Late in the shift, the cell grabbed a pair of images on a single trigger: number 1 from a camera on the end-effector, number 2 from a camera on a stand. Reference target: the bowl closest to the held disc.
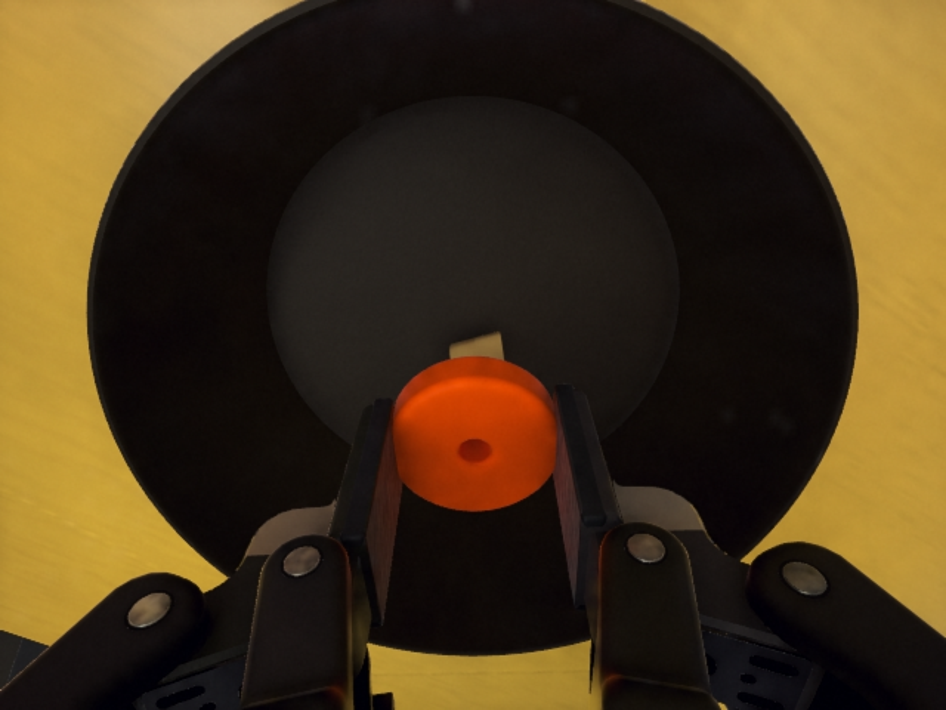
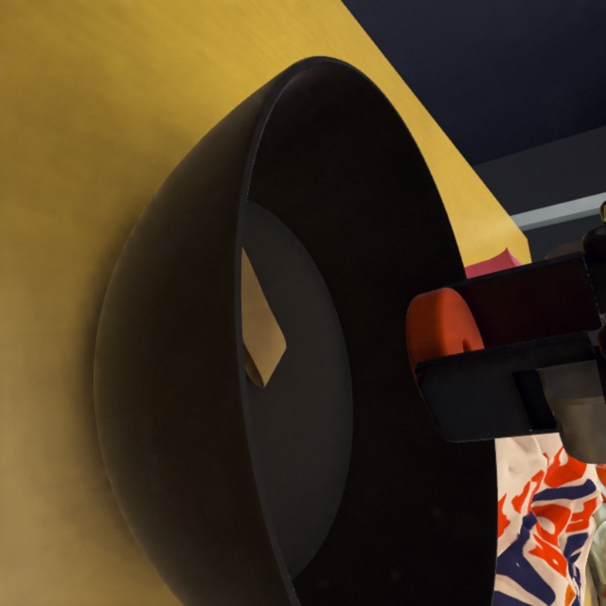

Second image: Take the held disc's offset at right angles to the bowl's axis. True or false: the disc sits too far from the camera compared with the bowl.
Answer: False
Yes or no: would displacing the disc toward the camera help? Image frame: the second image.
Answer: No
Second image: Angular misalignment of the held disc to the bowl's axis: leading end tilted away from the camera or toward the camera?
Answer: away
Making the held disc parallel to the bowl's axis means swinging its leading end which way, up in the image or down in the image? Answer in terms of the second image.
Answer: up
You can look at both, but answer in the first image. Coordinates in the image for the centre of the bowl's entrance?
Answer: (471, 413)
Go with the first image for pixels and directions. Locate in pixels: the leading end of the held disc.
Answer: (474, 422)
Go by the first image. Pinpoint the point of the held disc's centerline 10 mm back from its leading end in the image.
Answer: (474, 452)
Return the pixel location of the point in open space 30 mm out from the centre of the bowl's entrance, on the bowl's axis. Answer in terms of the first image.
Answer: (470, 503)
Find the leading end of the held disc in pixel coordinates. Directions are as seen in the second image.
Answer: (432, 358)
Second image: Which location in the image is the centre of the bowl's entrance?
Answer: (423, 359)
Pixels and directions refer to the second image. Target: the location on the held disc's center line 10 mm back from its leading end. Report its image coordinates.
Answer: (467, 351)
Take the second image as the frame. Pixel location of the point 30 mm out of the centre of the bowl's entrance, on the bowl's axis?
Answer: (536, 345)
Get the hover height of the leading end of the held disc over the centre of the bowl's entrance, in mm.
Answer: 3.0 mm
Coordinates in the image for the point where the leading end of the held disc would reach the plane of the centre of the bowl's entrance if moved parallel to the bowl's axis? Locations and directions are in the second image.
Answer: (422, 359)
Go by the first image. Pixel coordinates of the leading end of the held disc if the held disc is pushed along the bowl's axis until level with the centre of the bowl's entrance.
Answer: (474, 415)
